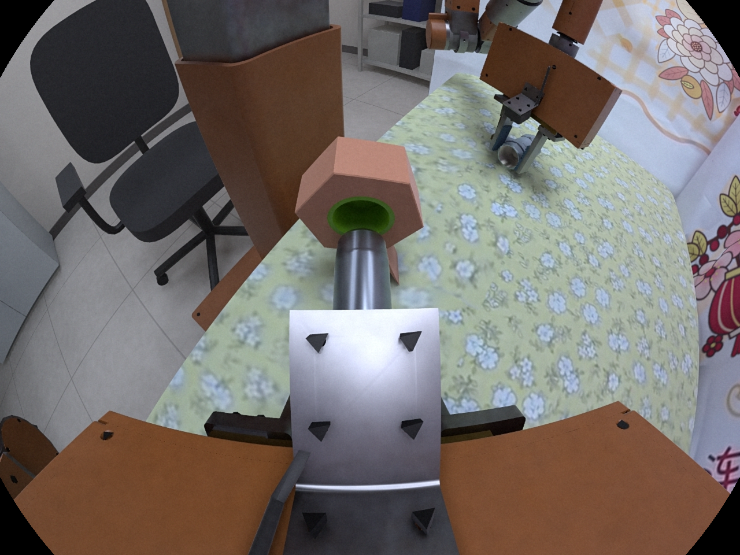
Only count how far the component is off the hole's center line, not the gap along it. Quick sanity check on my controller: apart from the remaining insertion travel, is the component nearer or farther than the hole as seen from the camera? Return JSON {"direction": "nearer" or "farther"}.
{"direction": "farther"}
